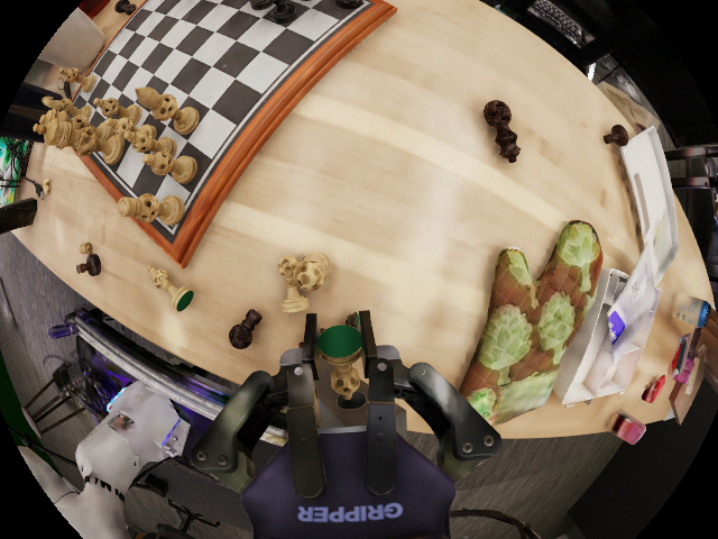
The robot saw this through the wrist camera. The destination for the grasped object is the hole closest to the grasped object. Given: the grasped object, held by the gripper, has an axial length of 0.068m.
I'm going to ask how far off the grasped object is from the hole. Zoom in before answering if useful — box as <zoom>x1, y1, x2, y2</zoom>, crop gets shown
<zoom>300, 300, 430, 430</zoom>
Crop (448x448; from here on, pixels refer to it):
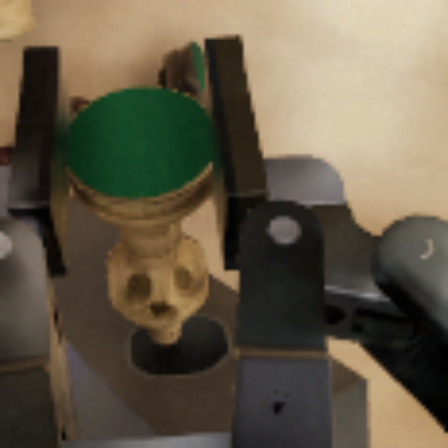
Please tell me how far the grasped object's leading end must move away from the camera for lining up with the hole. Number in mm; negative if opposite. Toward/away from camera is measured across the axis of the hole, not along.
-0.4
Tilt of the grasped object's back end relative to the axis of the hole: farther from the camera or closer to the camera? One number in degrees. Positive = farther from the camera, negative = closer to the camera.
-21
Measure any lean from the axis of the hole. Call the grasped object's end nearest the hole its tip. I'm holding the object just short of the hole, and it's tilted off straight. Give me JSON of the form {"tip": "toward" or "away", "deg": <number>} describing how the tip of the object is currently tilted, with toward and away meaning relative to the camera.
{"tip": "away", "deg": 21}
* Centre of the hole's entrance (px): (178, 344)
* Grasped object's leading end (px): (165, 336)
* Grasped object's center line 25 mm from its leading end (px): (156, 276)
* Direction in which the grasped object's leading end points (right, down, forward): [0.05, 0.85, 0.52]
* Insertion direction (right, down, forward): [0.11, 0.98, 0.18]
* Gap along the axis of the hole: 2.8 mm
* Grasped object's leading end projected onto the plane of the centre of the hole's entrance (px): (167, 345)
